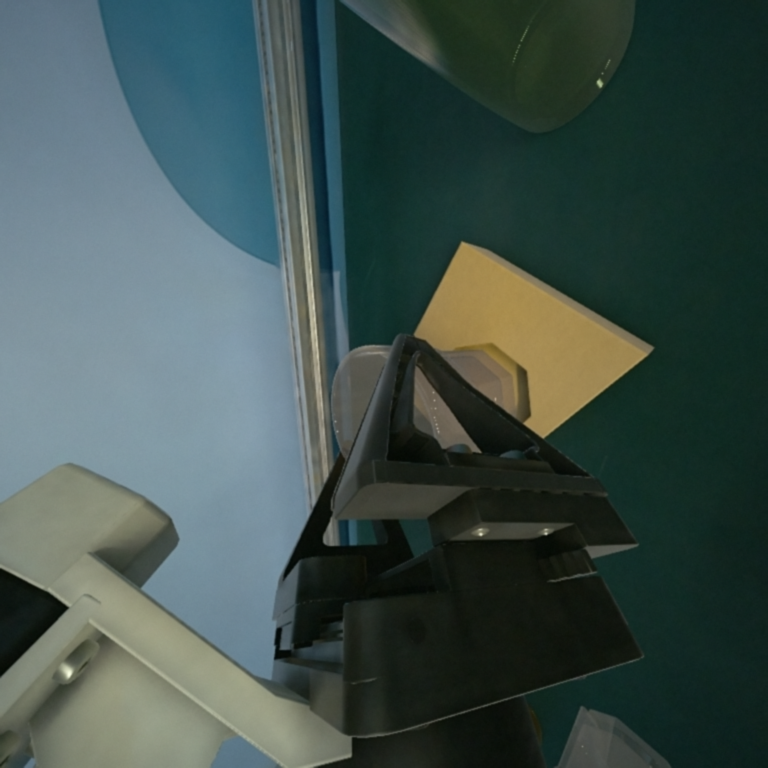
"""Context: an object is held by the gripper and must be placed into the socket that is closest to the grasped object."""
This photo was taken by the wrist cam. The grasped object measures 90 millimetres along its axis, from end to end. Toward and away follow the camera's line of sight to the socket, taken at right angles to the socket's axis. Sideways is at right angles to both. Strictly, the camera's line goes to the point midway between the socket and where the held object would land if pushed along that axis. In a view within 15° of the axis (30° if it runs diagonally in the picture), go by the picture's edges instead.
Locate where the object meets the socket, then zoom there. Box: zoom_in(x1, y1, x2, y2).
zoom_in(370, 270, 570, 470)
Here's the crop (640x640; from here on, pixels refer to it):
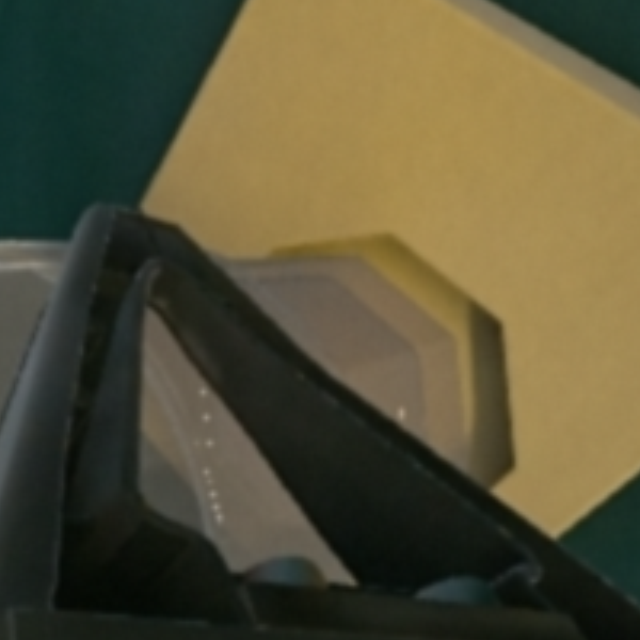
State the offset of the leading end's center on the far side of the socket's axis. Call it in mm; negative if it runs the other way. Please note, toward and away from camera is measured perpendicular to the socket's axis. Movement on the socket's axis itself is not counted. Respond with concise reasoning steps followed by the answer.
Leading end at [322, 398], socket at [344, 394]
Gap along the axis ≈ 2.6 mm
Pushed straight in, it lands at [329, 396]
Its miss has a component of 15.0 px away from the camera
Scale that way ≈ 3.92 px/mm
Offset = 15.0 / 3.92 = 3.8 mm
Answer: 3.8
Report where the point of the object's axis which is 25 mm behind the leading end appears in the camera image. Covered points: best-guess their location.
[257, 422]
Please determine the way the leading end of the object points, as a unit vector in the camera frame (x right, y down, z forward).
[0.76, -0.17, 0.63]
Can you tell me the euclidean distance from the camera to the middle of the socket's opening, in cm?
19.8 cm
